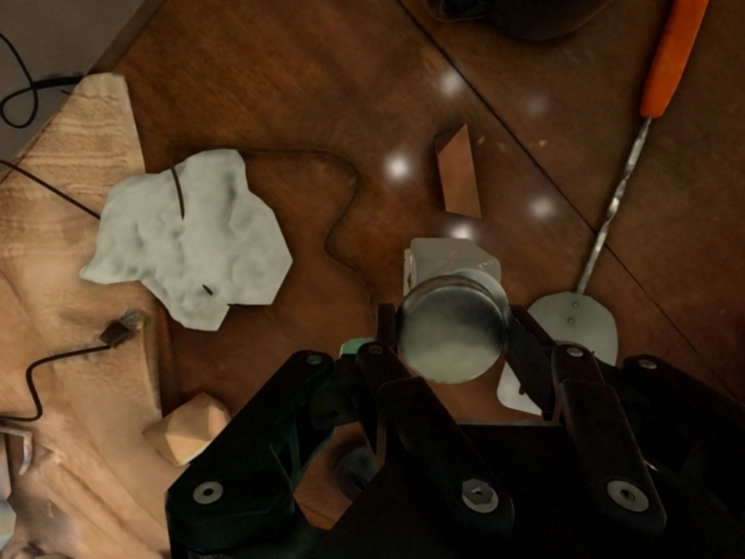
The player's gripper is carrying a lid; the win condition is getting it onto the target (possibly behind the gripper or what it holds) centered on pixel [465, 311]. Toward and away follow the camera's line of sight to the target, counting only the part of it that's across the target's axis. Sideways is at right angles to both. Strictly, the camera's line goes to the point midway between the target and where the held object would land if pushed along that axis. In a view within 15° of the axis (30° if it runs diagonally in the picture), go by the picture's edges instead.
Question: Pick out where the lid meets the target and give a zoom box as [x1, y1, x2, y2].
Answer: [370, 200, 570, 400]
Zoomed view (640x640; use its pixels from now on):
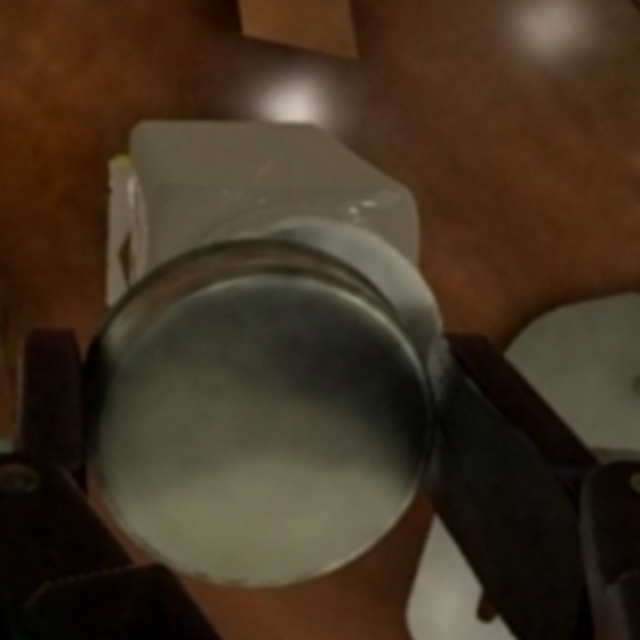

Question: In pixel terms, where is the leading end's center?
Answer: (246, 400)

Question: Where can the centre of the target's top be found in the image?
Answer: (306, 357)

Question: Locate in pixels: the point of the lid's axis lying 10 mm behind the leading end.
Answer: (260, 431)

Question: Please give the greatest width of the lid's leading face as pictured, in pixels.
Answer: 344

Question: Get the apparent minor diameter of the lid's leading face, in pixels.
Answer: 312

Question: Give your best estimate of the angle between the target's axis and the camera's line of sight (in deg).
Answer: 21.2

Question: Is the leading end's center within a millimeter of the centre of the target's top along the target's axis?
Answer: No

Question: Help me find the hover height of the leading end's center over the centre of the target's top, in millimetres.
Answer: 15.2

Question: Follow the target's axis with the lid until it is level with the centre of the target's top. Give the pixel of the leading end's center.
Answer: (230, 363)

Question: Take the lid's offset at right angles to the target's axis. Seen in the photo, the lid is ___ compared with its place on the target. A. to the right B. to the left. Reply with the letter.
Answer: B

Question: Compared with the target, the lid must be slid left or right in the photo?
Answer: Right

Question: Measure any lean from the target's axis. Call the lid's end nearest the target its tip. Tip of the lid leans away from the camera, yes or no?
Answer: No
